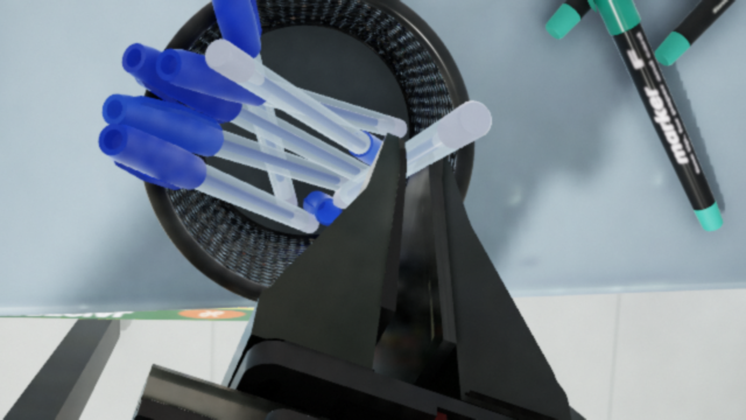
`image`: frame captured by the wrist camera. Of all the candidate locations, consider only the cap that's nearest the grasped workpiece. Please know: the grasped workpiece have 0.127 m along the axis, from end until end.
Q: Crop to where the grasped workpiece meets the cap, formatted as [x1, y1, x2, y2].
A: [280, 130, 400, 250]
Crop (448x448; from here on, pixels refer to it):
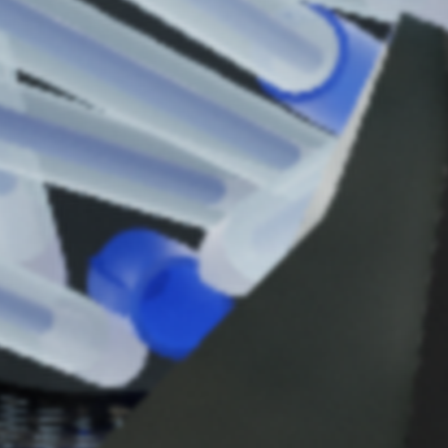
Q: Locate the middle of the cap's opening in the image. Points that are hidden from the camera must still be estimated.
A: (181, 307)
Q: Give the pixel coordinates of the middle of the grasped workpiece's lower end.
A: (201, 278)
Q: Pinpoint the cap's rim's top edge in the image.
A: (181, 265)
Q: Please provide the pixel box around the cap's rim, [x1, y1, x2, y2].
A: [140, 265, 223, 348]
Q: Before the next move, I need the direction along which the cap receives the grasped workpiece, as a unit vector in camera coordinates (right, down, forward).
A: [-0.17, -0.10, 0.98]
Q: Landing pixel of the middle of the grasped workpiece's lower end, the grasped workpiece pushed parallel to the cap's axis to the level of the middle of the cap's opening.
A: (200, 277)
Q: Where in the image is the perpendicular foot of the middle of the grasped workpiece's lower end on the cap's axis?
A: (182, 308)
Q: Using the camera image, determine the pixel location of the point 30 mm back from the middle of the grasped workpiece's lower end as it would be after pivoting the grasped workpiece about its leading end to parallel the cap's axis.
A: (247, 312)
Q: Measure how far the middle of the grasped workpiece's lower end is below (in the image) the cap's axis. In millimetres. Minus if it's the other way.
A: -3
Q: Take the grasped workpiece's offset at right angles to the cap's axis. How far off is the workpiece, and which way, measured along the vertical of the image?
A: 3 mm toward the top
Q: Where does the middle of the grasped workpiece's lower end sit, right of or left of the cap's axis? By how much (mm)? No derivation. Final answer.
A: Right, 2 mm
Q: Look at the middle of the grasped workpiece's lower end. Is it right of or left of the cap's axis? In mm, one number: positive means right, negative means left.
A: +2
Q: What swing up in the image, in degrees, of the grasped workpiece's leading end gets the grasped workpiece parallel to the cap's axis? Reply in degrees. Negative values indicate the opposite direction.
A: +12.8
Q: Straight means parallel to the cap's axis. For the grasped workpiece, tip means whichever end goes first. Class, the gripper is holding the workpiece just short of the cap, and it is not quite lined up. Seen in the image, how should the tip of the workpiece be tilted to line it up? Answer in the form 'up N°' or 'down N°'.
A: up 12.8°
